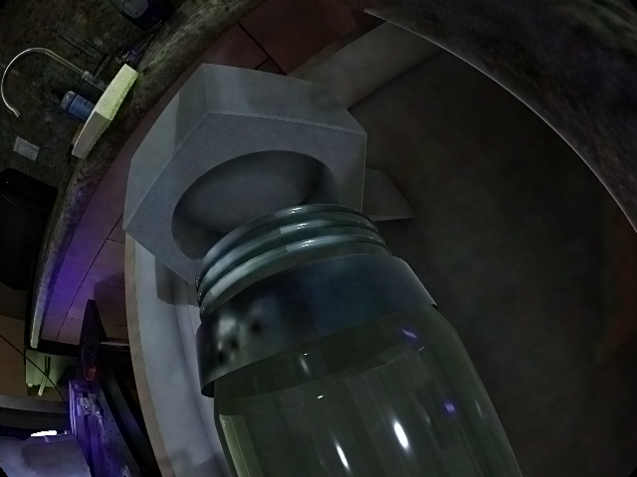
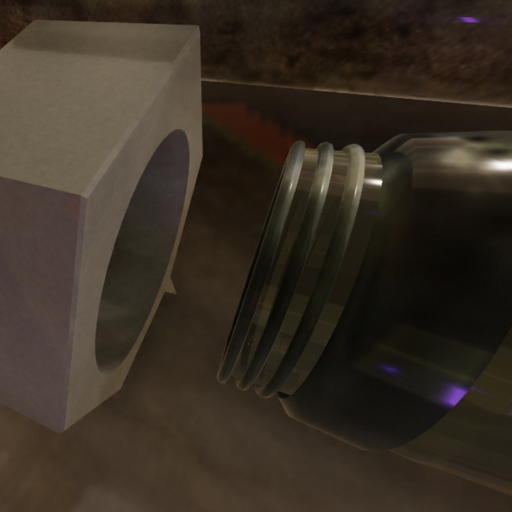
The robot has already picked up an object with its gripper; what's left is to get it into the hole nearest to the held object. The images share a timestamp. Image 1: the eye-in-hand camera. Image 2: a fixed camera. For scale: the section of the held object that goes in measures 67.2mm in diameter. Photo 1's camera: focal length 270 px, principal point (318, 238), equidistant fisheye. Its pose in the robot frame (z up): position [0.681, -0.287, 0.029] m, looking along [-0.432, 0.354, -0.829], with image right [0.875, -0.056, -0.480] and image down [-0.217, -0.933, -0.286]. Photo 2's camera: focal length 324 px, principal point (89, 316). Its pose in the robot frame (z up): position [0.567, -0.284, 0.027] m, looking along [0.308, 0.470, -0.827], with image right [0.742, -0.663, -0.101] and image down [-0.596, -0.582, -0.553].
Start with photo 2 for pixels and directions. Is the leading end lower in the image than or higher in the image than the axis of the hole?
Higher

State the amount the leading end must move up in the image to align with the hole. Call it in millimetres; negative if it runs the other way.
-5.6

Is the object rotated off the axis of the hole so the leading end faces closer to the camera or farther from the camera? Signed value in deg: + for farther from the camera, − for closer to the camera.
2.5

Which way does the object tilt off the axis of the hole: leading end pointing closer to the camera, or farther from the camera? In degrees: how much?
2.5° farther

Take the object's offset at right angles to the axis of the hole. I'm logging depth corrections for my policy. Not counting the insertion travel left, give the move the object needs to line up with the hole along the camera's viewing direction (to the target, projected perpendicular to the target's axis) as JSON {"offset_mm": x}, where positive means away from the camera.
{"offset_mm": -3.1}

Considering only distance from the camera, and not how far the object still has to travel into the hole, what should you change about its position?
Move it closer to the camera

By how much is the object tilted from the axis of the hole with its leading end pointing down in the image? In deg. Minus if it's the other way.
3.1

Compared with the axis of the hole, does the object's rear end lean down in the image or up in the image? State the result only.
Up
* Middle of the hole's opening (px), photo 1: (259, 222)
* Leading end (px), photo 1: (290, 271)
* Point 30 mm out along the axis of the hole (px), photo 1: (282, 290)
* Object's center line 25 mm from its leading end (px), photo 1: (316, 342)
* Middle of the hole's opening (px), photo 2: (148, 263)
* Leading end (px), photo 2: (250, 270)
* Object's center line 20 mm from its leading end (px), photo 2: (337, 289)
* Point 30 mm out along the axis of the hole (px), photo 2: (257, 295)
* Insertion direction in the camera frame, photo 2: [-0.89, -0.33, 0.33]
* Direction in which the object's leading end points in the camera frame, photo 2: [-0.88, -0.28, 0.38]
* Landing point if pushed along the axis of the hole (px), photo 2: (156, 245)
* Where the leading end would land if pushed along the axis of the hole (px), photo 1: (268, 211)
